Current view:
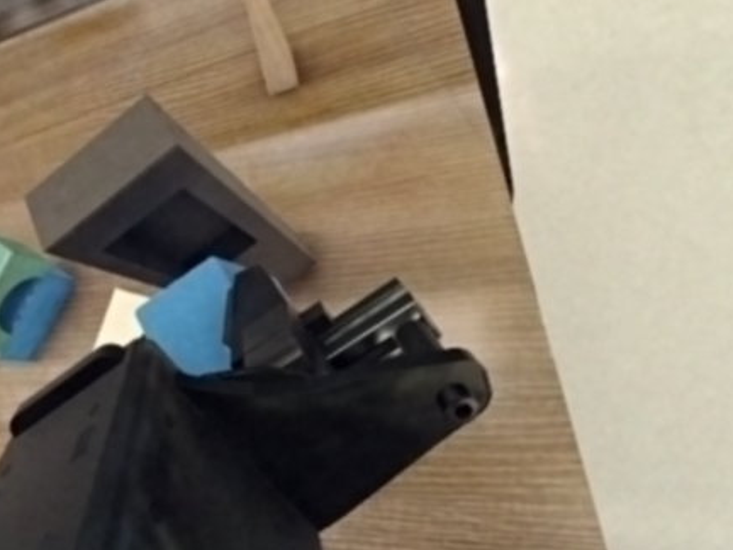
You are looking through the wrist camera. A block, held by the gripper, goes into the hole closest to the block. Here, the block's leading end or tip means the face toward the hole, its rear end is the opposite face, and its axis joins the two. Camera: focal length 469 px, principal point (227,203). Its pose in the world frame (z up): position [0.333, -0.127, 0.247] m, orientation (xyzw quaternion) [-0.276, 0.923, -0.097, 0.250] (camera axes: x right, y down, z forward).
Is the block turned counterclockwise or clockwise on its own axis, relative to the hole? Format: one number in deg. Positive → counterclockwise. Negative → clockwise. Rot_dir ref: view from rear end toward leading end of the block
0

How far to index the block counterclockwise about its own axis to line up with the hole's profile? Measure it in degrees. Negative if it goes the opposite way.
0

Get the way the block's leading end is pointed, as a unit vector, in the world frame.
[0.91, -0.40, 0.10]

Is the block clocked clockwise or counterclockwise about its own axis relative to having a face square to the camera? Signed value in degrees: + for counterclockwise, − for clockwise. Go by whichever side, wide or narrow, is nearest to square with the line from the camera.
18

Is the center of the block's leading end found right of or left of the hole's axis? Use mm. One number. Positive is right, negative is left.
-0.6

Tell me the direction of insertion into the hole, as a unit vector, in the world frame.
[0.93, -0.37, 0.00]

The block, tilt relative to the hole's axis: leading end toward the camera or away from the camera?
toward

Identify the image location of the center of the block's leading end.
(214,290)

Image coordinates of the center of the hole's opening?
(191,245)

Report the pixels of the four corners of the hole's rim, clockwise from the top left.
(100,251), (182,187), (258,241), (198,286)

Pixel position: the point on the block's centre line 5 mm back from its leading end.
(221,303)

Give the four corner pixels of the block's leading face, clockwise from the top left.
(131,310), (213,253), (274,276), (215,316)

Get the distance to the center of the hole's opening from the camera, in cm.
17.1 cm

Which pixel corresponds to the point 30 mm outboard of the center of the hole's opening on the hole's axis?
(230,316)

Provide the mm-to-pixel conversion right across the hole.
2.8

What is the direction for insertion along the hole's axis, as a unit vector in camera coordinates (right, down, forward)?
[-0.47, -0.73, 0.49]

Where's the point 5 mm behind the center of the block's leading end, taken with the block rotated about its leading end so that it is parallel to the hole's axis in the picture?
(221,303)

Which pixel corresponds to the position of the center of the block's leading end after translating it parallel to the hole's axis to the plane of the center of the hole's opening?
(190,246)

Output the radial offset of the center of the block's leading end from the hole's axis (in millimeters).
0.6 mm

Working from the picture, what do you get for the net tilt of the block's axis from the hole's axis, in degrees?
6°
